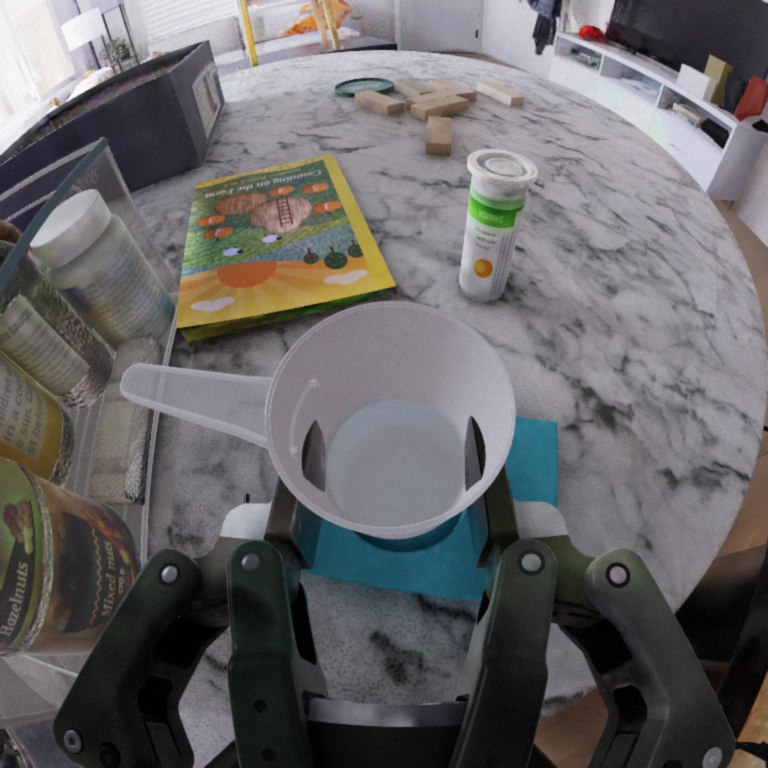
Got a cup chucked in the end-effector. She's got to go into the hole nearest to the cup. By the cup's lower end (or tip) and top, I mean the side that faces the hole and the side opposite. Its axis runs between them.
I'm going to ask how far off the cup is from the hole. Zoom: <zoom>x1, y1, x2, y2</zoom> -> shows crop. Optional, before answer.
<zoom>270, 310, 580, 620</zoom>
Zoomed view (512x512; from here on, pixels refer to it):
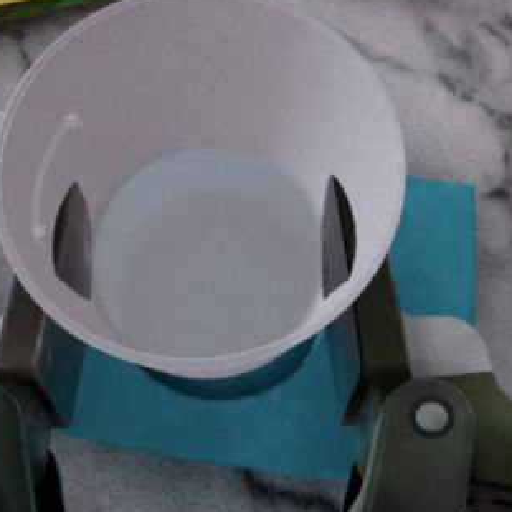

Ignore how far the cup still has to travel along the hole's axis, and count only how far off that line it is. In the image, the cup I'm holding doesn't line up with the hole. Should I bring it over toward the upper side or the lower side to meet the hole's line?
upper

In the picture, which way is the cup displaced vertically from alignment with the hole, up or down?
Down

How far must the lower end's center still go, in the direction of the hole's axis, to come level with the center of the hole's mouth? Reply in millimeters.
Can't tell exactly from nearly end-on: about 20 to 35 mm. A side view would help.

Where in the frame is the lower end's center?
(207, 254)

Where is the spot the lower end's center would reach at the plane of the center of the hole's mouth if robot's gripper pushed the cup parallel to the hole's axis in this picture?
(209, 295)

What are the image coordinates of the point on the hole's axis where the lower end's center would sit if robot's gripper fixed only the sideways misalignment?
(221, 249)

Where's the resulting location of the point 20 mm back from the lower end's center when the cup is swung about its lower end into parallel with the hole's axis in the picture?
(205, 213)

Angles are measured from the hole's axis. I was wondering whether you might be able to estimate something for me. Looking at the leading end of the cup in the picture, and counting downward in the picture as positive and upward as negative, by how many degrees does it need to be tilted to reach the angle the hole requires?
+5°

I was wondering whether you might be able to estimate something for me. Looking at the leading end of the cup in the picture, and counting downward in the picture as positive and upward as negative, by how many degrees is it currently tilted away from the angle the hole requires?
-5°

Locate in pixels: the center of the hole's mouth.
(221, 290)

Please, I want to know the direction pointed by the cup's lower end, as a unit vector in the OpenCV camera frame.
[0.06, 0.42, 0.90]

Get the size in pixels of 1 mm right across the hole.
4.5

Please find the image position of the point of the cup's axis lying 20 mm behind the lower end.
(203, 224)
